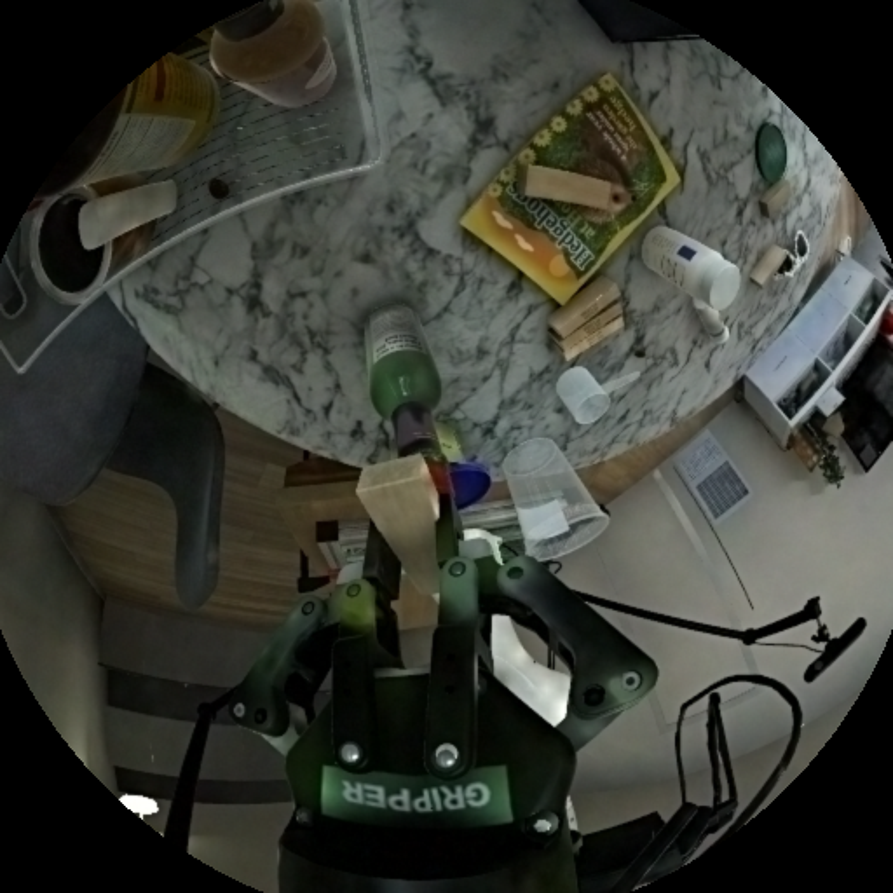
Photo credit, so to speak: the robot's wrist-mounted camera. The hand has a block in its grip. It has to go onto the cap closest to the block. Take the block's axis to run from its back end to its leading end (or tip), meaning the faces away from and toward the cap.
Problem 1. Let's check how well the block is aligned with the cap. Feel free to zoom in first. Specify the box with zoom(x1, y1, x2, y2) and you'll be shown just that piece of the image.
zoom(310, 420, 490, 600)
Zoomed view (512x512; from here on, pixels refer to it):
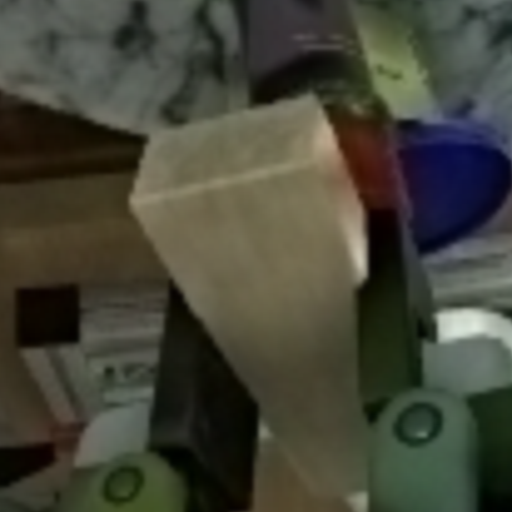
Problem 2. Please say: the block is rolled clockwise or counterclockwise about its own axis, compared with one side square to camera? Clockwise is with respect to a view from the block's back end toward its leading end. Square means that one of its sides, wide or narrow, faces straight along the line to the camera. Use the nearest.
Counterclockwise
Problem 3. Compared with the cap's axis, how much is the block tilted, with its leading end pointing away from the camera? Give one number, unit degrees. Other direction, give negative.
17
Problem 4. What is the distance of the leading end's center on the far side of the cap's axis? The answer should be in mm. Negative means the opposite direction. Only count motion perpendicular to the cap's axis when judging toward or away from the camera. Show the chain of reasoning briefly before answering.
Leading end at [316, 291], cap at [347, 231]
Gap along the axis ≈ 12.5 mm
Pushed straight on, it lands at [301, 226]
Its miss has a component of 14.5 px towards the camera
Scale that way ≈ 3.08 px/mm
Offset = 14.5 / 3.08 = 4.7 mm
Answer: -4.7
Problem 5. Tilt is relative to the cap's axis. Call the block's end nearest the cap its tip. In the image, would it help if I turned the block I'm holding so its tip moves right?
No
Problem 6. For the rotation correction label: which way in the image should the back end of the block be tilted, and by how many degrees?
Right, 9°
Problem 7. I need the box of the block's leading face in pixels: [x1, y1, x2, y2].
[147, 87, 446, 433]
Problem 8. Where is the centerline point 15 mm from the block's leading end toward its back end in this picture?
[315, 364]
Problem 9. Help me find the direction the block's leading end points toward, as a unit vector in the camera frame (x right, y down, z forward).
[-0.04, -0.55, 0.83]
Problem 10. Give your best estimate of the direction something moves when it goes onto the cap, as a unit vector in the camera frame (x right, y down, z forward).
[-0.23, -0.74, 0.64]
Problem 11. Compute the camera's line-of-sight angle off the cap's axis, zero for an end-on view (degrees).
59 degrees
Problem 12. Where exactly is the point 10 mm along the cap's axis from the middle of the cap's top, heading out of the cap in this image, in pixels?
[359, 281]
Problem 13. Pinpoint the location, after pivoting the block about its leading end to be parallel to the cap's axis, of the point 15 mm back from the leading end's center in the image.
[334, 376]
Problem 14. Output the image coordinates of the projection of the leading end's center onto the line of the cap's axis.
[362, 294]
